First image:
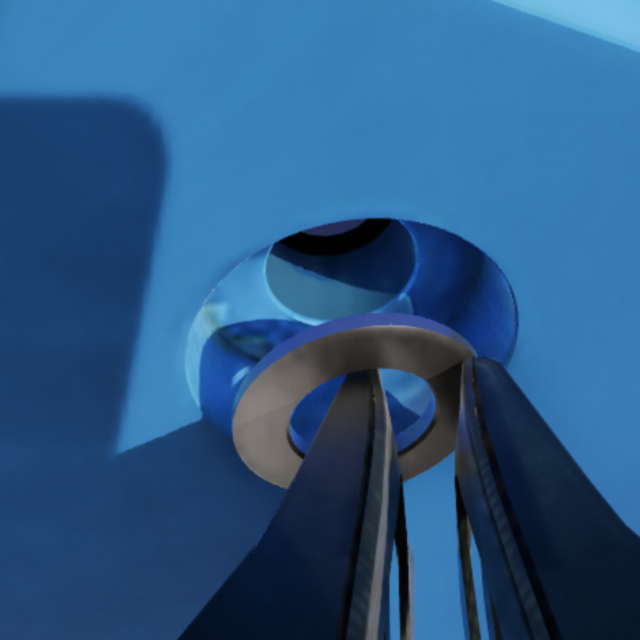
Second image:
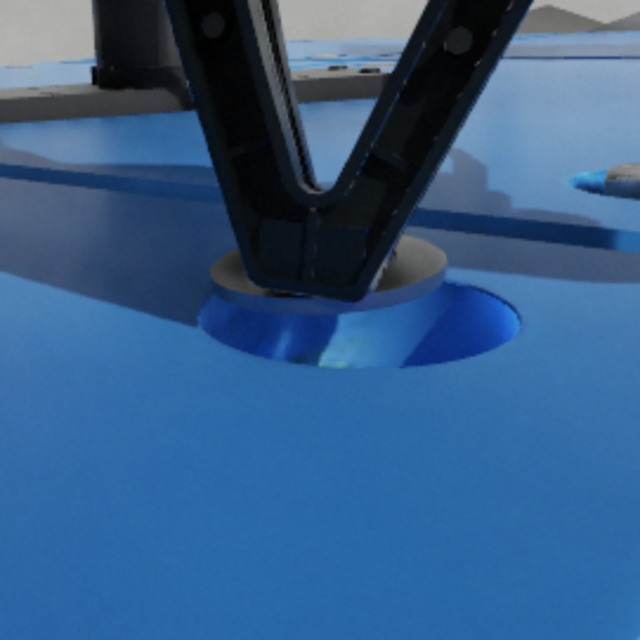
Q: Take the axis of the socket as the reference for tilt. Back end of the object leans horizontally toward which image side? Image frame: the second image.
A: Left
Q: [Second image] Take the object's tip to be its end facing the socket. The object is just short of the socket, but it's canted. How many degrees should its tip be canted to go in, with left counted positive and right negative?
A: +3°
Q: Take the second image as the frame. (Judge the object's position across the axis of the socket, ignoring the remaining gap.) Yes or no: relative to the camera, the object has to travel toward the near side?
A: Yes
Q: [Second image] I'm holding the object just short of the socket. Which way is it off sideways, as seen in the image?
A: Left.
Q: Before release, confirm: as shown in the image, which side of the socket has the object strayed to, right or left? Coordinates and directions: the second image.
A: Left
